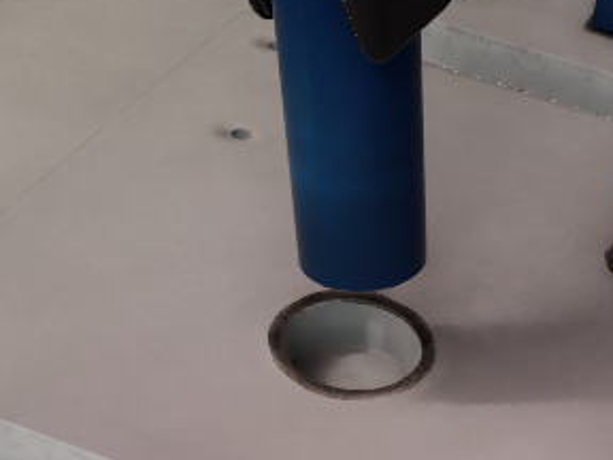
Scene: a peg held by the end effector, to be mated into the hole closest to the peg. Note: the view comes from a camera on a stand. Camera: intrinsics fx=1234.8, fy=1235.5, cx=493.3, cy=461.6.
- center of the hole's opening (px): [353, 342]
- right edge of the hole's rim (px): [422, 350]
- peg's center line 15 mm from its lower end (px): [355, 146]
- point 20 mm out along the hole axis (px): [364, 217]
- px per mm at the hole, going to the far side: 4.9
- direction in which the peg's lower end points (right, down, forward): [-0.01, 0.77, 0.63]
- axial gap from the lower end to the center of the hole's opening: 16 mm
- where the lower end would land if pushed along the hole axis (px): [354, 358]
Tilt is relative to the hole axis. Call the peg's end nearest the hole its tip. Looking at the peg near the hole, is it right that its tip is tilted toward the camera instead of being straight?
Yes
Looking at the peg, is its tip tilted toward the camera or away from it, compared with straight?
toward
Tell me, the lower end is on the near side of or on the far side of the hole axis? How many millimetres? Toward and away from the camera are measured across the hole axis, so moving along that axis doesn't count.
3 mm to the near side
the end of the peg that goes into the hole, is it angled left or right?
right
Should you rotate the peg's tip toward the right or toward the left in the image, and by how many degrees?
Toward the left, 8°
